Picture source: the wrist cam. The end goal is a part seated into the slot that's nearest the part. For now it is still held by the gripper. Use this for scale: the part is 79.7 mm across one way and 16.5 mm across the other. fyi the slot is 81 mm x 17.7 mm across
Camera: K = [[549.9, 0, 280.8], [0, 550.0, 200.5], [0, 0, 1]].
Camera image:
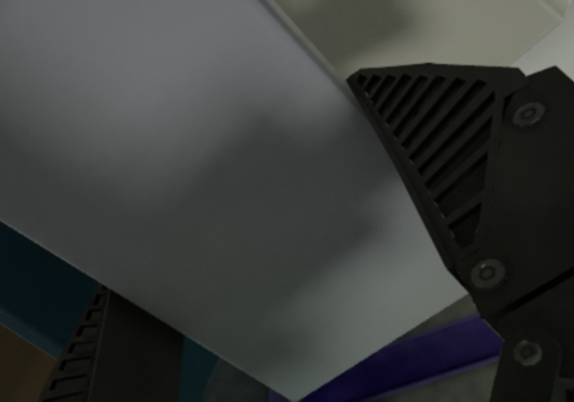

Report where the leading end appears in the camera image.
(386, 325)
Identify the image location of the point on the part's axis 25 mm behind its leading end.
(337, 284)
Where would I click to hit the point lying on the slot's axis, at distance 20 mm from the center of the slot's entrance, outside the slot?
(383, 321)
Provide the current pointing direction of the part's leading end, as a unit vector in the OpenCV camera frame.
[0.66, 0.58, 0.47]
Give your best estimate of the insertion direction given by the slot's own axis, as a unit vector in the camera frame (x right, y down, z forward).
[0.41, 0.79, 0.46]
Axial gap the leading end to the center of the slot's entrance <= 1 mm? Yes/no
No
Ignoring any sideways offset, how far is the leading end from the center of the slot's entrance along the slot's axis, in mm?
18 mm
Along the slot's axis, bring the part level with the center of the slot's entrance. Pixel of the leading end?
(404, 362)
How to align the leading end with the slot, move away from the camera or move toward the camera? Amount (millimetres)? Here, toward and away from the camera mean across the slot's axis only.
0 mm
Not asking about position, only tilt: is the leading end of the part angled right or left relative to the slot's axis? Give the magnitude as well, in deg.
19° right
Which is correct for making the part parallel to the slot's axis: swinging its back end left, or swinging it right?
Right
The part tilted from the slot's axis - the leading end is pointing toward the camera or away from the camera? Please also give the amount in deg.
5° away
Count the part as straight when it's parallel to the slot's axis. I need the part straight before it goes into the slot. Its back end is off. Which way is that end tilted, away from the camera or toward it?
Toward the camera.
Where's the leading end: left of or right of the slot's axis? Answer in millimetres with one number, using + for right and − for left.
1
